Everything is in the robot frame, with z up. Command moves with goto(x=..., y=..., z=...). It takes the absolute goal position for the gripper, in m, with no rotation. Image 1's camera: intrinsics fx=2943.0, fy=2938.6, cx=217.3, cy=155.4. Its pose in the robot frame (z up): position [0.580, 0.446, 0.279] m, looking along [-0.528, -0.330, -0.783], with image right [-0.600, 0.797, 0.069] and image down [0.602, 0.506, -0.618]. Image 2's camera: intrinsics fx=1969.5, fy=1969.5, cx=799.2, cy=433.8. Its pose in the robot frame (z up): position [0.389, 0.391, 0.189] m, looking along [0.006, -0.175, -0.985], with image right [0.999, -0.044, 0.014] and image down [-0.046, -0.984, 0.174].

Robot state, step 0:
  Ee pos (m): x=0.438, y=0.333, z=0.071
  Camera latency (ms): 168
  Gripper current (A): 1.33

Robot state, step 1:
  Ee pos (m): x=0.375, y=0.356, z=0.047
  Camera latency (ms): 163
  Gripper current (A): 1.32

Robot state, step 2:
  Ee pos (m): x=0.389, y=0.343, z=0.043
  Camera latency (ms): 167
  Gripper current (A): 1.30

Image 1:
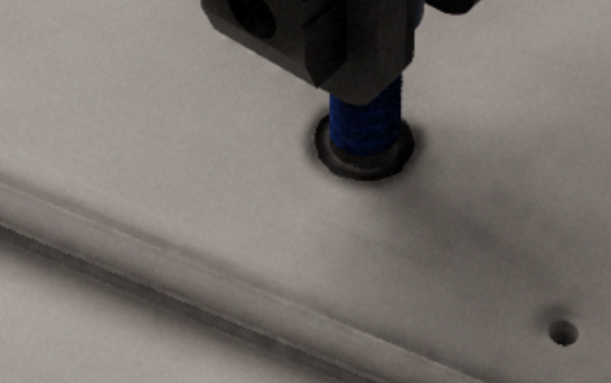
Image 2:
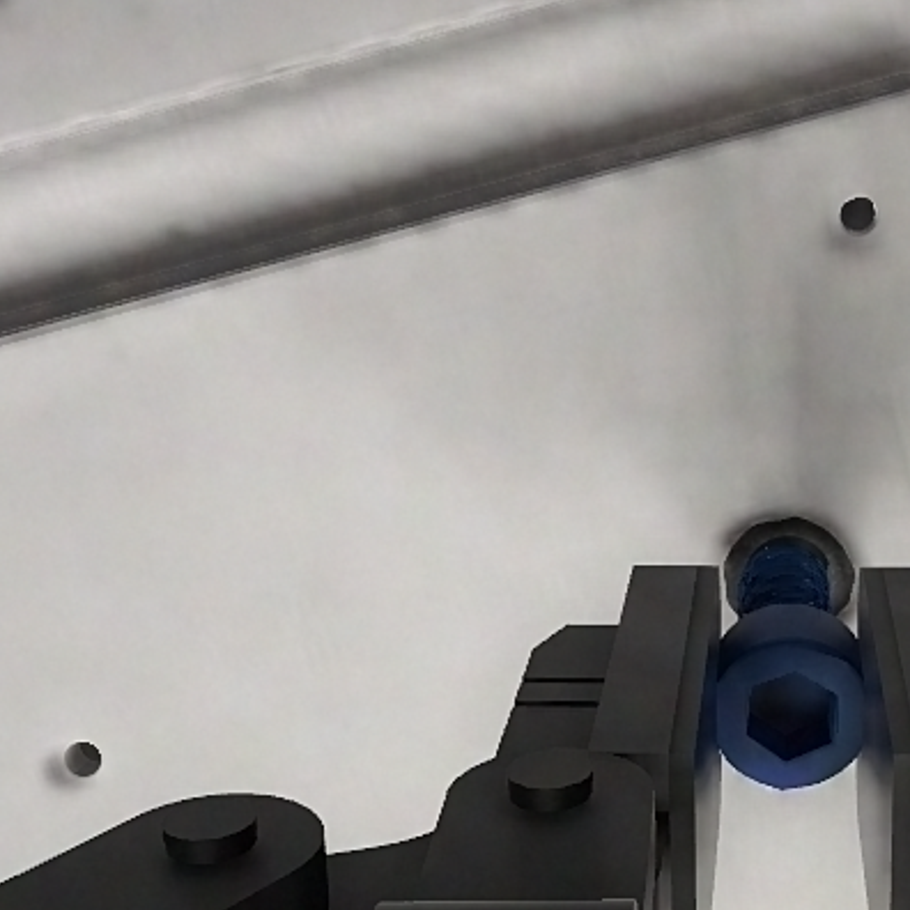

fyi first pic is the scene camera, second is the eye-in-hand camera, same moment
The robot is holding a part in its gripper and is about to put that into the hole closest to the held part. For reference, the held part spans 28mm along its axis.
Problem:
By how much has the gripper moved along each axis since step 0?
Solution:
x=-0.049, y=0.010, z=-0.028
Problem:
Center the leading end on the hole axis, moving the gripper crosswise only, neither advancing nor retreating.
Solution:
goto(x=0.389, y=0.343, z=0.043)
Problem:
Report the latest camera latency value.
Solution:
167 ms
